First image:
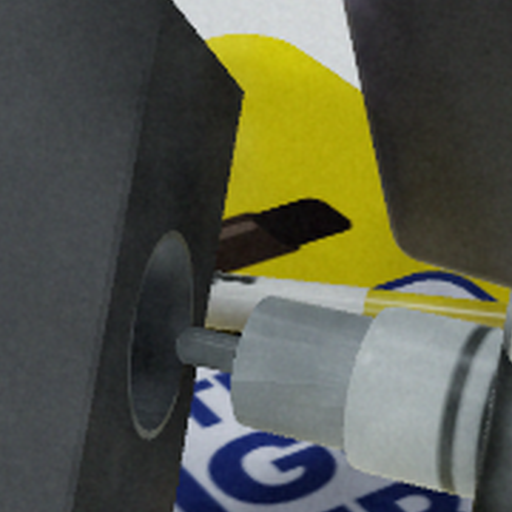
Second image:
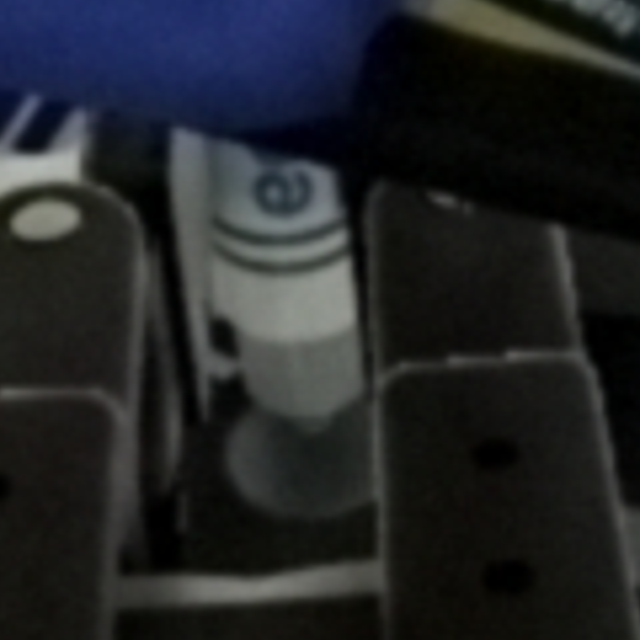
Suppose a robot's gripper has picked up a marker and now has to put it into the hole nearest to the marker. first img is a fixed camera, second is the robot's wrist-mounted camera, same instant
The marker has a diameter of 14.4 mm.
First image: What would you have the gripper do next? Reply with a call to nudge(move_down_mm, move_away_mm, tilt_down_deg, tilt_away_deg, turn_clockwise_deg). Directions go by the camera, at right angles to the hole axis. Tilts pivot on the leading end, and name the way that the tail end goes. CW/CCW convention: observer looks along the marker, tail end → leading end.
nudge(-0.5, -0.5, -5, 6, 0)

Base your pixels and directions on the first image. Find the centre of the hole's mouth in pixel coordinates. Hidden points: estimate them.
[162, 334]

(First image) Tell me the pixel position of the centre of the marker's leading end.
[177, 342]

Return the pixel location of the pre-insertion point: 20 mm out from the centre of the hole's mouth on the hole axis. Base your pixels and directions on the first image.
[382, 362]

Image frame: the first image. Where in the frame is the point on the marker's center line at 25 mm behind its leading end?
[443, 403]

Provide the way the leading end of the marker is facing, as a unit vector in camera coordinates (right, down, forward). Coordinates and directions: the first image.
[-0.93, -0.18, 0.34]

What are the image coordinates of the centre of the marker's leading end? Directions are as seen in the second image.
[314, 427]

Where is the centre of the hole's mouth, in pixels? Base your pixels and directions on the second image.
[319, 441]

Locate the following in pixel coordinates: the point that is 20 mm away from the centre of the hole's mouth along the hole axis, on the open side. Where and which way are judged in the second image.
[268, 296]

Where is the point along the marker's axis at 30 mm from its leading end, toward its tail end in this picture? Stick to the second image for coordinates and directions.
[285, 190]

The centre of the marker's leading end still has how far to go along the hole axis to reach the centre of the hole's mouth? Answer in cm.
0.13 cm

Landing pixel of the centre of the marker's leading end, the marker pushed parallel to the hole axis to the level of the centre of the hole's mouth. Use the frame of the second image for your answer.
[318, 436]

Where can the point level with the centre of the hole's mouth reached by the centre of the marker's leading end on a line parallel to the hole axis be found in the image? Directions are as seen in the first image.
[162, 340]

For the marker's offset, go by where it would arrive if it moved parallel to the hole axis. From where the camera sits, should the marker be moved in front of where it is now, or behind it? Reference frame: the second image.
in front
